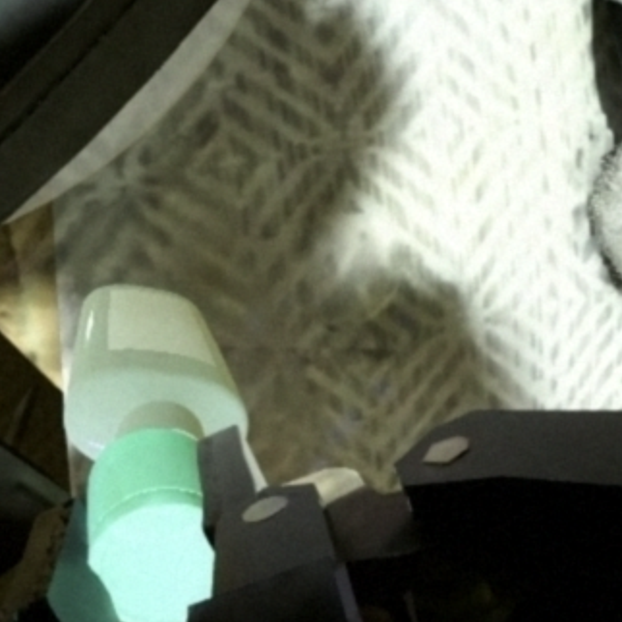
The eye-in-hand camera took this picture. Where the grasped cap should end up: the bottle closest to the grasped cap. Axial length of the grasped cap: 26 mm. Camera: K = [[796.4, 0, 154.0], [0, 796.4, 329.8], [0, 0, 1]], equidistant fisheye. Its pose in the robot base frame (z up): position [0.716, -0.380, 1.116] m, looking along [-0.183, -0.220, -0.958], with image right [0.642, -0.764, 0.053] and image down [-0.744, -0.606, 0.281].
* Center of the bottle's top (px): (164, 471)
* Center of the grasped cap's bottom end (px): (154, 487)
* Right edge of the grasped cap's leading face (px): (219, 477)
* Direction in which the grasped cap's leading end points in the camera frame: [-0.07, -0.30, 0.95]
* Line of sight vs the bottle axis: 26.8°
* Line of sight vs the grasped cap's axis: 28.8°
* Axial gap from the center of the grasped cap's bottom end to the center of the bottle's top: 9.2 mm
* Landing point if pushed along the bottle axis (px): (151, 463)

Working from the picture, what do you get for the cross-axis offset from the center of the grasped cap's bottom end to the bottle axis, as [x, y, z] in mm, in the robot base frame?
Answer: [0.2, -2.9, 0.0]

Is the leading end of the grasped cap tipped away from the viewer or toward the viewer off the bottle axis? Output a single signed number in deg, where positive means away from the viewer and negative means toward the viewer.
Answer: -1.0

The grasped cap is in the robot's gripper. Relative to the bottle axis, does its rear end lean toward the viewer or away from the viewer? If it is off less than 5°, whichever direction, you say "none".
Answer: none

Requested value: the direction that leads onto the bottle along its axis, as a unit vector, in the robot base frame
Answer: [0.00, 0.00, -1.00]

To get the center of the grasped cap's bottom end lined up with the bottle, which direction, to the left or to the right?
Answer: Right

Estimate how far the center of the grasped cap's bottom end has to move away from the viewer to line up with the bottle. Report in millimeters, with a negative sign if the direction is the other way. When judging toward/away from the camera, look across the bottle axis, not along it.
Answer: +2.0

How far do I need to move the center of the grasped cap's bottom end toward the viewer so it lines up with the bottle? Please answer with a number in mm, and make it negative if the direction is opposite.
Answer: -2.0

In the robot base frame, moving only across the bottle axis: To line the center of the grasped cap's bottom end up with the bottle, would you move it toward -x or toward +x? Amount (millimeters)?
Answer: +x, 0.2 mm
